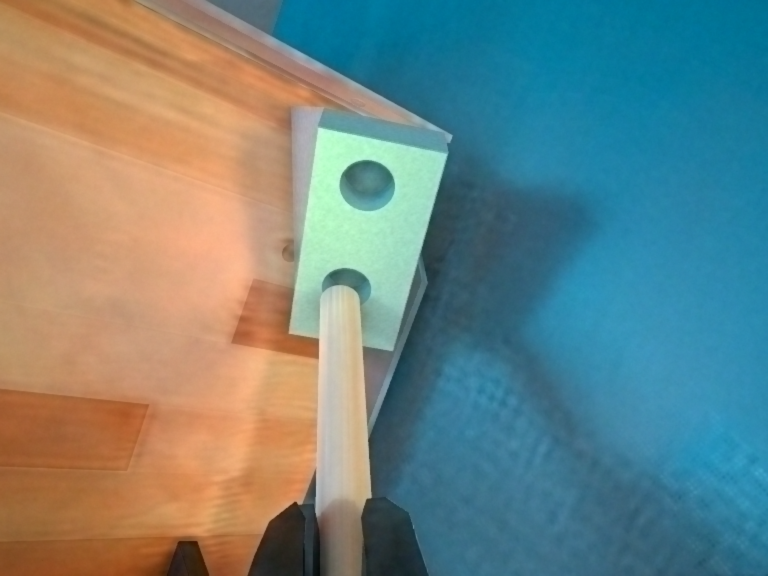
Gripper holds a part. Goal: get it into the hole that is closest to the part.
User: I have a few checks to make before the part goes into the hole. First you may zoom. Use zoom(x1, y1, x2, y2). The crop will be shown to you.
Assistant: zoom(260, 230, 470, 440)
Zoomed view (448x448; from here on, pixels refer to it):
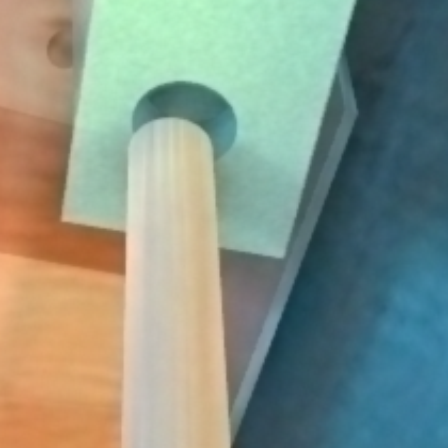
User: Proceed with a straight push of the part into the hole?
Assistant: Not yet. Swing the part's rear end 5 deg to the left and 4 deg nearer to the camera, pivoting on its leading end. Shift the part 1.9 mm to the right and 4.3 mm nearer to the camera. Then slide it straight in.
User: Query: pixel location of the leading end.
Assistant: x=170, y=149
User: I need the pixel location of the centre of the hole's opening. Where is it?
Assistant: x=184, y=125
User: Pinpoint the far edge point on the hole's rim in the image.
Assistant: x=178, y=167
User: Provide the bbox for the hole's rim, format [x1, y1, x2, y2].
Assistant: [131, 81, 237, 167]
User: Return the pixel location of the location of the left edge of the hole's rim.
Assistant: x=131, y=118
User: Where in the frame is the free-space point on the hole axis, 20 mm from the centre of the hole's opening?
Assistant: x=175, y=193
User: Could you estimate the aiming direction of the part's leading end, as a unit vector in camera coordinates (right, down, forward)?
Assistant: [-0.06, -0.62, 0.78]
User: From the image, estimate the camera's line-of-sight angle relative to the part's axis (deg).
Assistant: 40 deg
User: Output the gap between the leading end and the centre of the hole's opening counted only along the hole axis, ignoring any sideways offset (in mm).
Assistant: 1.8 mm
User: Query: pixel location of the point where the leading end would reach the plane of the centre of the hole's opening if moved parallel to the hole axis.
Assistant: x=171, y=143
